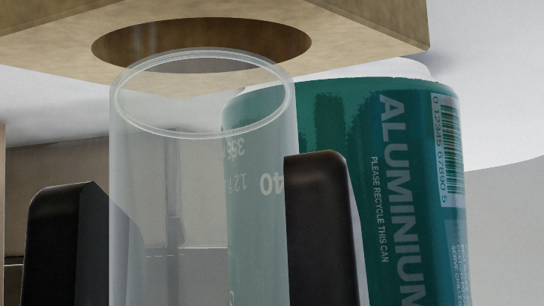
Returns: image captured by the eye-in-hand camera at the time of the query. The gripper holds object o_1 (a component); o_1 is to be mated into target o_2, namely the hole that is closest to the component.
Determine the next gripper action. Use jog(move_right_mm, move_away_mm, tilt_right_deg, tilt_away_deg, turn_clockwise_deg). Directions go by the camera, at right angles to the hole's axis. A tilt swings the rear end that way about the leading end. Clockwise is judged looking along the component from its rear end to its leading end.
jog(0.2, -3.2, 0, 17, 0)
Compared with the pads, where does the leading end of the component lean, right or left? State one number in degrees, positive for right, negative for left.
0
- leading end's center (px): (202, 95)
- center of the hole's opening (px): (202, 48)
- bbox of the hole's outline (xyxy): [91, 17, 311, 73]
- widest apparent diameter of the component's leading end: 185 px
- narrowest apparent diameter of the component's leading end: 88 px
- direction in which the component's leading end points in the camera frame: [-0.07, -0.88, 0.48]
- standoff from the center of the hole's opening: 5 mm
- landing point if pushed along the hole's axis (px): (201, 54)
